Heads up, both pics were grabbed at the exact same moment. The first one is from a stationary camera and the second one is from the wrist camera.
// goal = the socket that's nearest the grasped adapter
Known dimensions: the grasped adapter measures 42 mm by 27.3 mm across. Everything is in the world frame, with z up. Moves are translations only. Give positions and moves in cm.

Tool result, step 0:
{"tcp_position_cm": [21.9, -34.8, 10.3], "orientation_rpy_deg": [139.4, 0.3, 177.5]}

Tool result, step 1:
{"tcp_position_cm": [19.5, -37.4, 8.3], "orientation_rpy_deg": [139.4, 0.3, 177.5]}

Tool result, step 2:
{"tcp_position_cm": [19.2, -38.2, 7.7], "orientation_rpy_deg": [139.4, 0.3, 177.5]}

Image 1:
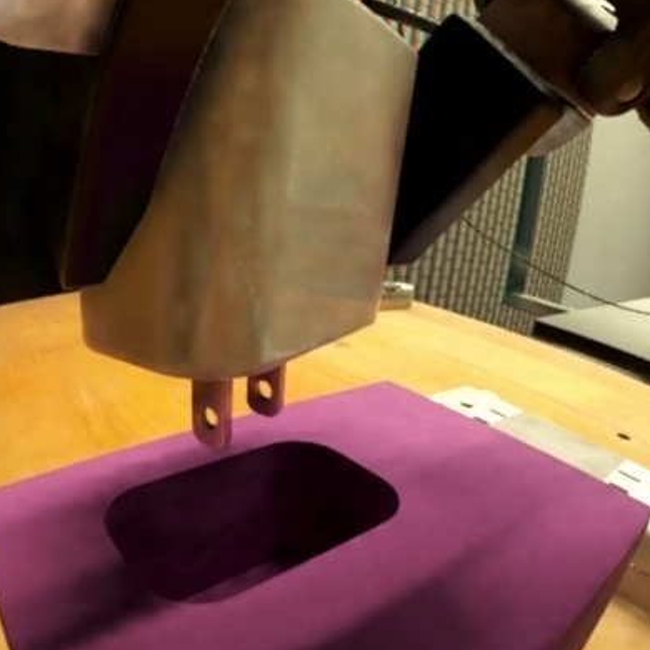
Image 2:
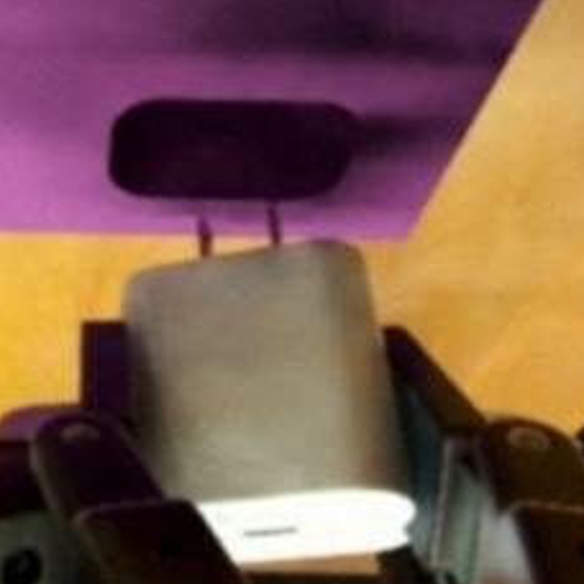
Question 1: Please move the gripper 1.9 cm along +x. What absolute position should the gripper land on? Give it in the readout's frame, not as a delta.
[21.1, -38.2, 7.7]
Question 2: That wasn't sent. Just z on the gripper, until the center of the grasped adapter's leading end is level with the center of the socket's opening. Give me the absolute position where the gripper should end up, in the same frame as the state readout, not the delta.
[19.2, -38.2, 6.5]
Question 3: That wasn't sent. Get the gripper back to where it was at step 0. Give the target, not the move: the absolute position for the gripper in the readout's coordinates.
[21.9, -34.8, 10.3]
